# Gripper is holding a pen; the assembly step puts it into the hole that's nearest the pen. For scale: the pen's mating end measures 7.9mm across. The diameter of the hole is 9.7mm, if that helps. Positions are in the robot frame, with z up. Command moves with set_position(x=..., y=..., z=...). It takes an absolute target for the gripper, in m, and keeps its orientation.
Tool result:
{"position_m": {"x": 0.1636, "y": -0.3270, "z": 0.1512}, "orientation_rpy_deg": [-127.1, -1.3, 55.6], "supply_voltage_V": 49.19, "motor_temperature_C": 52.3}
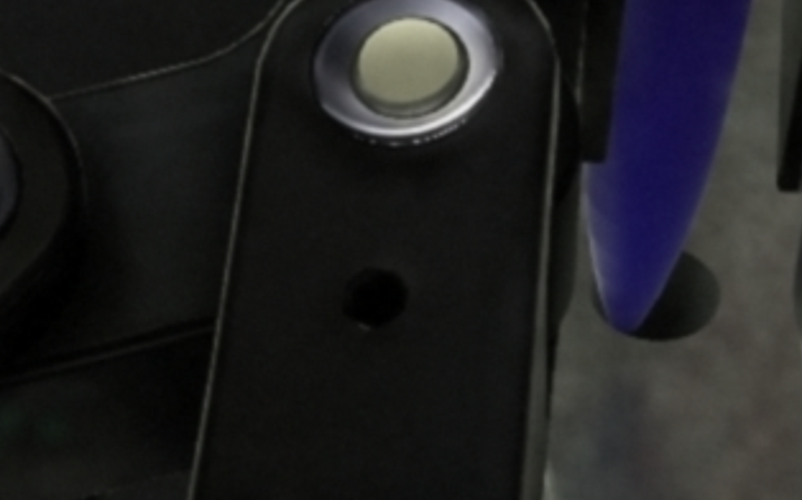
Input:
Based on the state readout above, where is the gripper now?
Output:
{"x": 0.1636, "y": -0.3270, "z": 0.1512}
